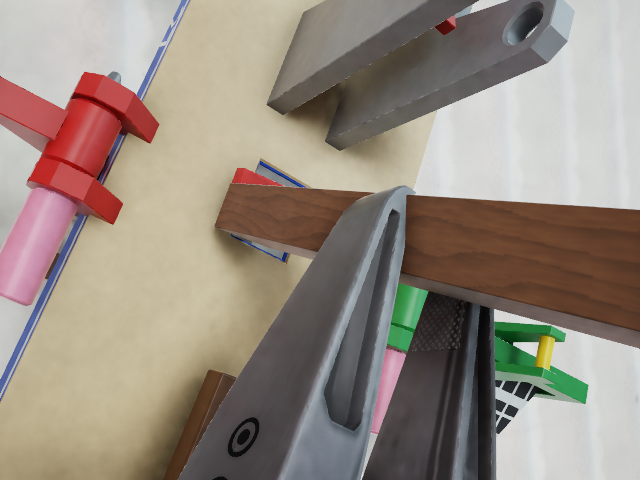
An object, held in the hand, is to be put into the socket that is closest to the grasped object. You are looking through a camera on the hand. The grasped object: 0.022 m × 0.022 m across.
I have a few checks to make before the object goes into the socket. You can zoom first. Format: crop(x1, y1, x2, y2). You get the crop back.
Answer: crop(100, 20, 420, 340)
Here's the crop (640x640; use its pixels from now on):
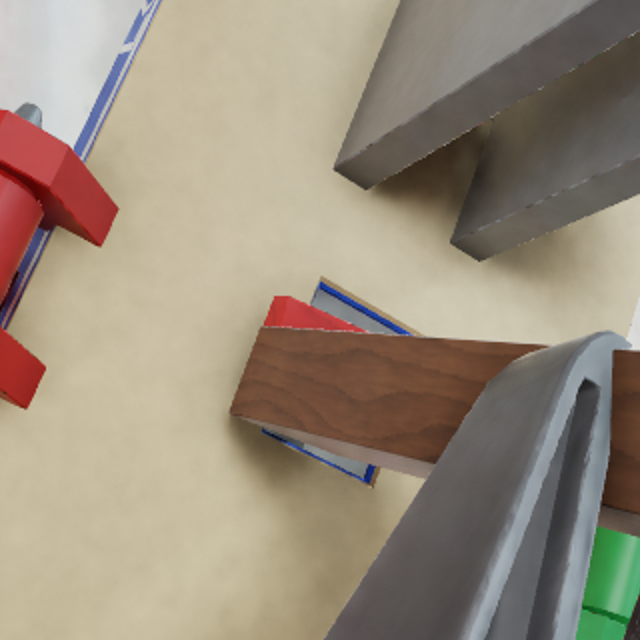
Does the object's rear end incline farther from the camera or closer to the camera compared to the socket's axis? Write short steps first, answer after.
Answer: Leading end at (301, 374)
50 mm back along its center line: (445, 395)
If it were straight, that would be at (458, 328)
The difference has a component of 27.2 px closer to the camera
At about 5.9 px/mm, that's 27.2 / 5.9 = 4.6 mm
Its rear end leans asin(4.6 / 50) = 5° that way, so its leading end points farther from the camera
Answer: Closer
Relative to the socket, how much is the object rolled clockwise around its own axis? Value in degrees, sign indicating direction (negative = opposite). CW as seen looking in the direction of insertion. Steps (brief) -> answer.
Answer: Across its leading end, its midline runs from (280, 432) to (323, 316)
Matched to the socket, that would run from (275, 430) to (328, 319)
So it's rolled about 5° counterclockwise
Answer: -5
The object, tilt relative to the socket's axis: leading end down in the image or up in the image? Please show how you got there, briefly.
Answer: Leading end at (301, 374)
50 mm back along its center line: (445, 395)
If it were straight, that would be at (458, 328)
The difference has a component of 61.1 px down in the image
At about 7.14 px/mm, that's 61.1 / 7.14 = 8.6 mm
Its rear end leans asin(8.6 / 50) = 10° that way, so its leading end points up in the image
Answer: Up
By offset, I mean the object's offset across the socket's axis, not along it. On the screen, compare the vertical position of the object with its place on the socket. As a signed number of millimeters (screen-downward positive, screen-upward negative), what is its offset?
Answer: -3.6 mm
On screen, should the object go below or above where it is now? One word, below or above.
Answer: below
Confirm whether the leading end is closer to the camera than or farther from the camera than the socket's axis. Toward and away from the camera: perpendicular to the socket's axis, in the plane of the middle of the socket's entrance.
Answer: Closer
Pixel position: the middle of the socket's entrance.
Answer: (347, 382)
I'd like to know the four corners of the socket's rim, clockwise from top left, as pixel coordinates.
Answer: (321, 277), (425, 337), (372, 487), (260, 431)
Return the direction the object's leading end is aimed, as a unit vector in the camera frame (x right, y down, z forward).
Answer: [-0.50, -0.10, 0.86]
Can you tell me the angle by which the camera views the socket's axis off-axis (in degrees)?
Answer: 29
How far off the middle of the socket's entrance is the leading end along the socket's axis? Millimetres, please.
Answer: 6.1 mm
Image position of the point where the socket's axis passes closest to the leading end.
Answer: (363, 378)
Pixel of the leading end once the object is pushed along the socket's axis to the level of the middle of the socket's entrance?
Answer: (286, 378)
